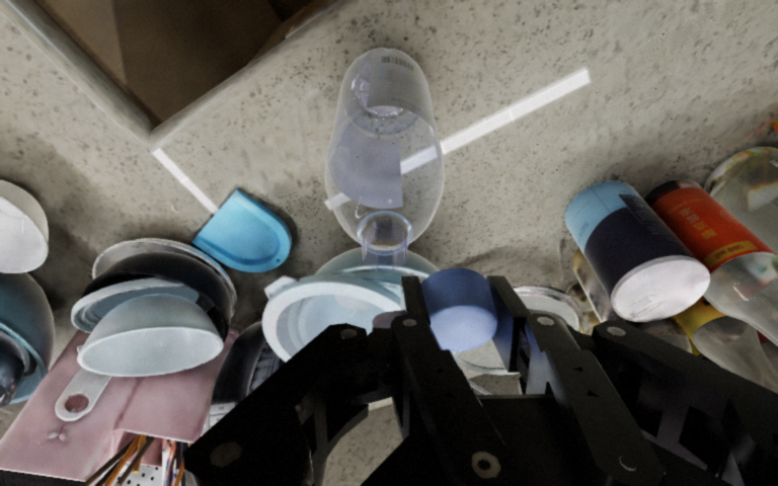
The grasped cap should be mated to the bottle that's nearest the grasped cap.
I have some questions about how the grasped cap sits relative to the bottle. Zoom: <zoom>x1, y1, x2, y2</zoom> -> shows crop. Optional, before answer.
<zoom>270, 100, 560, 390</zoom>
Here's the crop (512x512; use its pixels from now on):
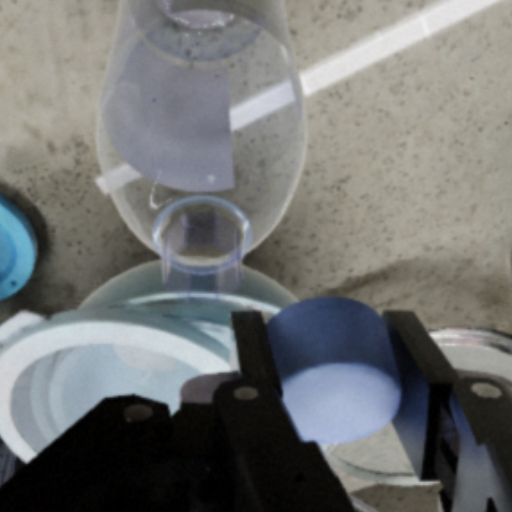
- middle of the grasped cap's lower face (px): (322, 342)
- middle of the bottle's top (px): (202, 273)
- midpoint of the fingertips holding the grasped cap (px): (318, 348)
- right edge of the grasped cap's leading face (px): (387, 336)
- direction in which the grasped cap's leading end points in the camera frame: [-0.01, -0.65, 0.76]
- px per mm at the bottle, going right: 3.4
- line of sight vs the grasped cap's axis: 49°
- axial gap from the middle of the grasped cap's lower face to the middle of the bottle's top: 41.1 mm
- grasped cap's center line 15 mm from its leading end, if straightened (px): (331, 392)
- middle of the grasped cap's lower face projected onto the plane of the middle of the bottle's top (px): (303, 233)
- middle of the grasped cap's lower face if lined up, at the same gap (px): (202, 383)
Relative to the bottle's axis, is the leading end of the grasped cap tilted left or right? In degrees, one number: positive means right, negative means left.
0
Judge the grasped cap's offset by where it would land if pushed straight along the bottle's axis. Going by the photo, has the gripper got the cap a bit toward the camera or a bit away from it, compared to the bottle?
A bit toward the camera, 11.6 mm.
